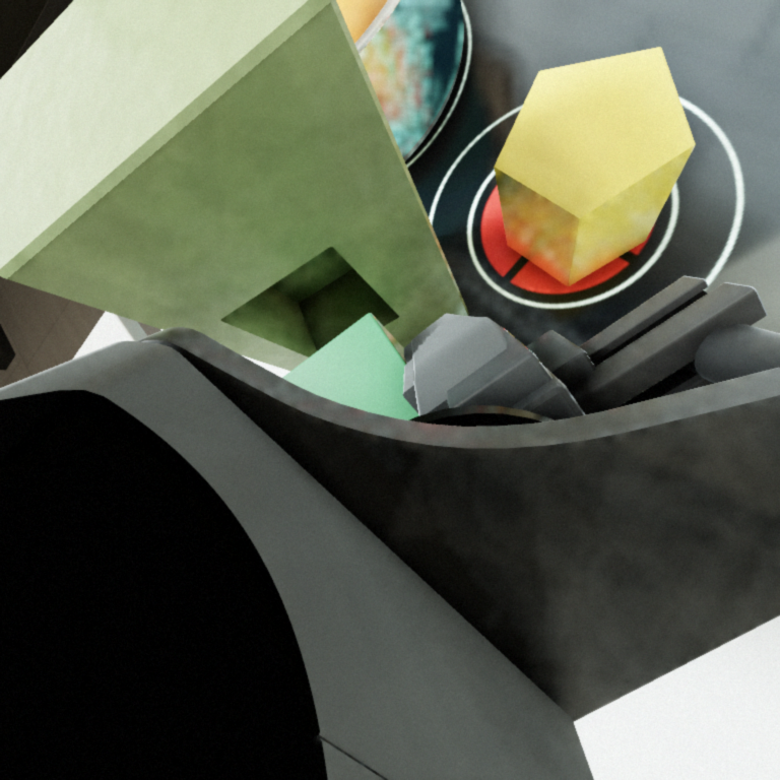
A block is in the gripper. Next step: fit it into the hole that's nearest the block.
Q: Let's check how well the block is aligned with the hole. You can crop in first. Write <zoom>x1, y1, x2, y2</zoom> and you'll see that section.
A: <zoom>120, 150, 450, 480</zoom>
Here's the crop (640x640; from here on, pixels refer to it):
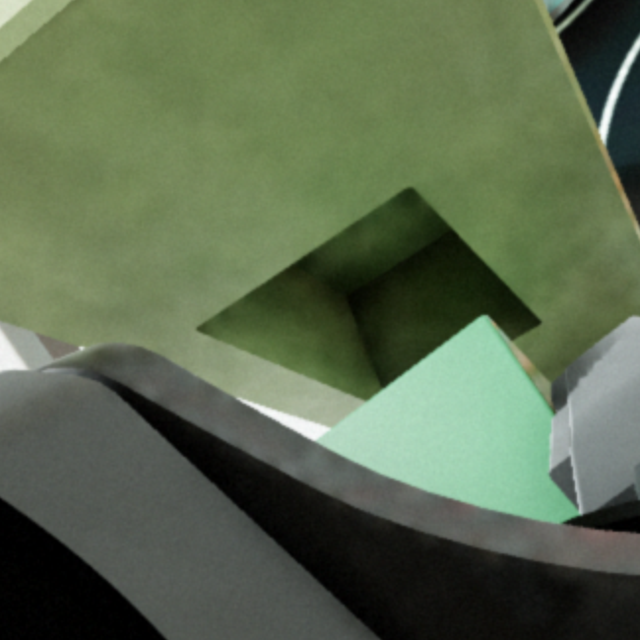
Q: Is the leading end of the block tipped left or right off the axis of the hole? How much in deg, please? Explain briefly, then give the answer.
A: Leading end at (441, 419)
10 mm back along its center line: (485, 487)
If it were straight, that would be at (471, 492)
The difference has a component of 15.4 px right
At about 8.44 px/mm, that's 15.4 / 8.44 = 1.8 mm
Its rear end leans asin(1.8 / 10) = 10° that way, so its leading end points left
Answer: left, 10°
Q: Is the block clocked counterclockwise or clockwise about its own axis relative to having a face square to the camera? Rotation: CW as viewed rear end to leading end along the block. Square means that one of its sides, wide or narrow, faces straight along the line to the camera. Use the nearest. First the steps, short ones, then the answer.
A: Across its leading end, its midline runs from (358, 480) to (527, 356)
Square to the camera, that would run from (351, 478) to (529, 362)
So it's rolled about 11° counterclockwise
Answer: counterclockwise
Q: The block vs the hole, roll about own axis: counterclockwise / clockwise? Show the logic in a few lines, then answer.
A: Across its leading end, its midline runs from (358, 480) to (527, 356)
Matched to the hole, that would run from (362, 481) to (524, 355)
So it's rolled about 5° clockwise
Answer: clockwise
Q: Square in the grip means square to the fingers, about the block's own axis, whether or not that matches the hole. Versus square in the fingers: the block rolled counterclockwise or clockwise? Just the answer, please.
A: clockwise
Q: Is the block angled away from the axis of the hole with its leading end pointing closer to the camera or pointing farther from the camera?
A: closer
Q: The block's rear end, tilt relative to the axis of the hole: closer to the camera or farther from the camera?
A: farther
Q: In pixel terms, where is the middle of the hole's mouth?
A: (397, 325)
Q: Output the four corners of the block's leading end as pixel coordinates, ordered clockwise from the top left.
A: (273, 469), (484, 310), (554, 386), (414, 488)
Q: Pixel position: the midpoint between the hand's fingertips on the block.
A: (527, 502)
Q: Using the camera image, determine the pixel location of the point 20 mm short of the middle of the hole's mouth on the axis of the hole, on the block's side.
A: (455, 464)
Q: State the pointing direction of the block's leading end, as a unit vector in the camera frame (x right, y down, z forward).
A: [-0.55, -0.81, 0.18]
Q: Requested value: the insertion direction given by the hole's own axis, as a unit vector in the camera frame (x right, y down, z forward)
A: [-0.39, -0.88, 0.28]
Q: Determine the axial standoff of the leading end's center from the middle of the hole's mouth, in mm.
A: 13.9 mm
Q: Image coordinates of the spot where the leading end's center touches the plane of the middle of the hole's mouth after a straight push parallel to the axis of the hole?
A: (402, 325)
